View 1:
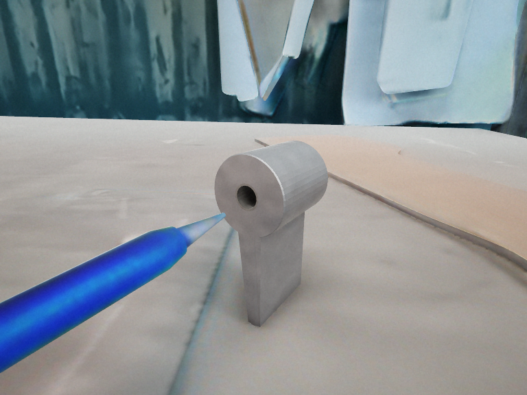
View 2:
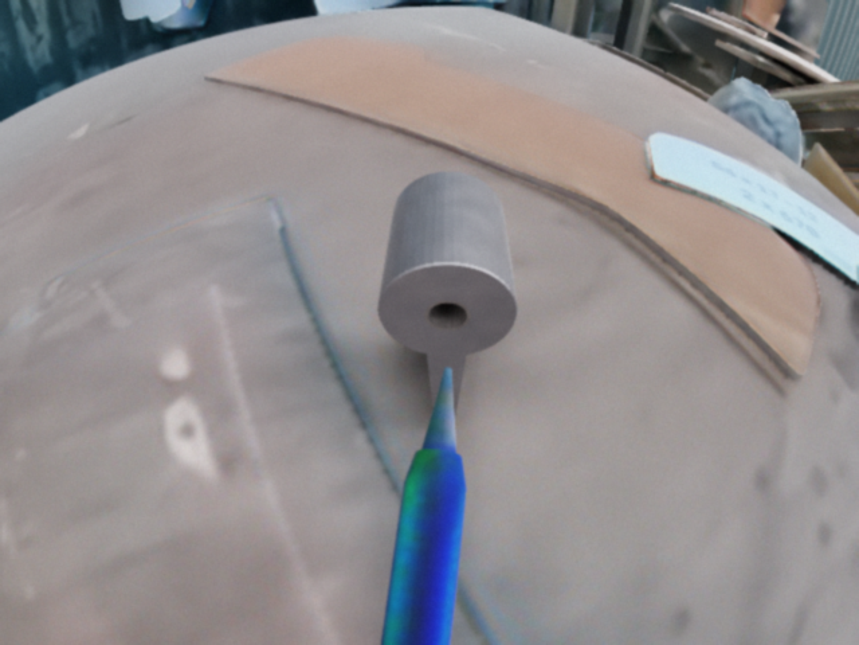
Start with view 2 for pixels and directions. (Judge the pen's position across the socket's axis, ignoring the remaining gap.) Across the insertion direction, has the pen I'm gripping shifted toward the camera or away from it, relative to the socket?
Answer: It has shifted away from the camera.
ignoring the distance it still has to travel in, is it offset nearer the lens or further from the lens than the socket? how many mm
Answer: further from the lens, 2 mm
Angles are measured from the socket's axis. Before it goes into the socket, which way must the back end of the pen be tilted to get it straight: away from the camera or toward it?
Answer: The back end must be tilted 5° toward the camera.
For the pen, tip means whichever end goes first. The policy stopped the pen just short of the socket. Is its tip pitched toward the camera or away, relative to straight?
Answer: Its tip is pitched toward the camera.
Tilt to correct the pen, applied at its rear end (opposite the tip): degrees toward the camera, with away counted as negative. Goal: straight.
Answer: 5°
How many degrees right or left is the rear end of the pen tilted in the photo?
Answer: 5° left.
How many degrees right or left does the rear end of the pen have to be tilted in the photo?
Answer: 5° right.
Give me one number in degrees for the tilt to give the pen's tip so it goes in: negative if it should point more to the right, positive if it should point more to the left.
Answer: +5°
